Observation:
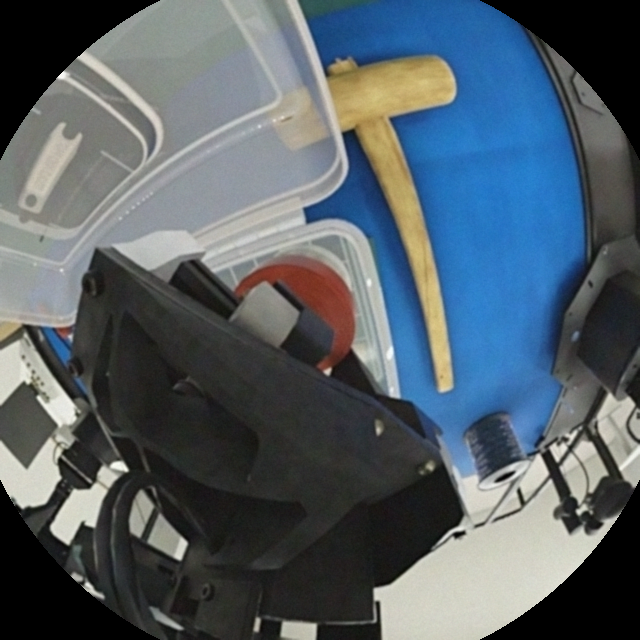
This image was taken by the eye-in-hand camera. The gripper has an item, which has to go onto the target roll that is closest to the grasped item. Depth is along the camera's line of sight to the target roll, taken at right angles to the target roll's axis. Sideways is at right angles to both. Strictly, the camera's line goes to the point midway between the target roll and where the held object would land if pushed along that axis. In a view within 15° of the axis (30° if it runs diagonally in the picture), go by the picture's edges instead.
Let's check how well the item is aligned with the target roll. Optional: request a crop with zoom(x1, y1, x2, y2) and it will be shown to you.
zoom(190, 190, 430, 430)
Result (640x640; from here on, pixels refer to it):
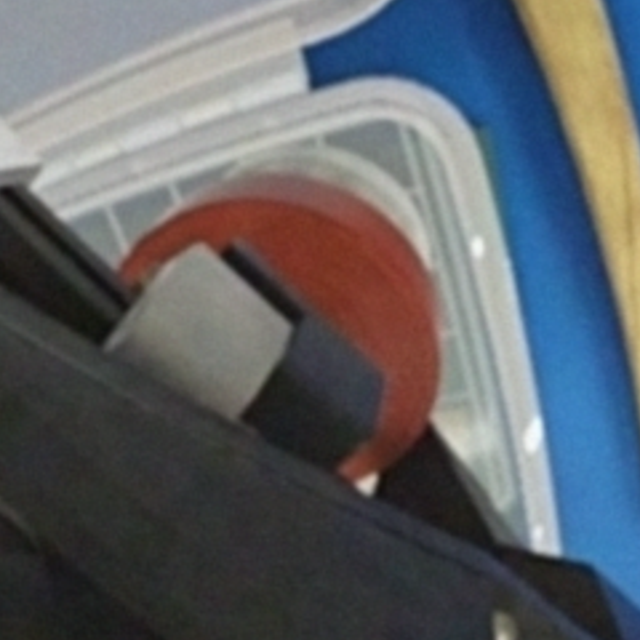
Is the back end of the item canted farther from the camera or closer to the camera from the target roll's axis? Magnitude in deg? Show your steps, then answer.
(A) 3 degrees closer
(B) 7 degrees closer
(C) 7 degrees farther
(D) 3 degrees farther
Leading end at (281, 324)
10 mm back along its center line: (271, 347)
If it were straight, that would be at (272, 345)
The difference has a component of 2.1 px farther from the camera
At about 3.96 px/mm, that's 2.1 / 3.96 = 0.5 mm
Its back end leans asin(0.5 / 10) = 3° that way, so its leading end points closer to the camera
Final answer: D
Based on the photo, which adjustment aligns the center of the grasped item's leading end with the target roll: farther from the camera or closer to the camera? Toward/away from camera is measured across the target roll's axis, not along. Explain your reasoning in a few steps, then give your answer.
Leading end at (281, 324), target roll at (299, 284)
Gap along the axis ≈ 35.5 mm
Pushed straight on, it lands at (305, 266)
Its miss has a component of 19.7 px closer to the camera
Scale that way ≈ 3.26 px/mm
Offset = 19.7 / 3.26 = 6.0 mm
Final answer: farther
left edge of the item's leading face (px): (137, 265)
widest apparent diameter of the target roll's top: 259 px
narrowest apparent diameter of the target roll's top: 233 px
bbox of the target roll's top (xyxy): [175, 156, 431, 394]
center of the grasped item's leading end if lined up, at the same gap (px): (275, 346)
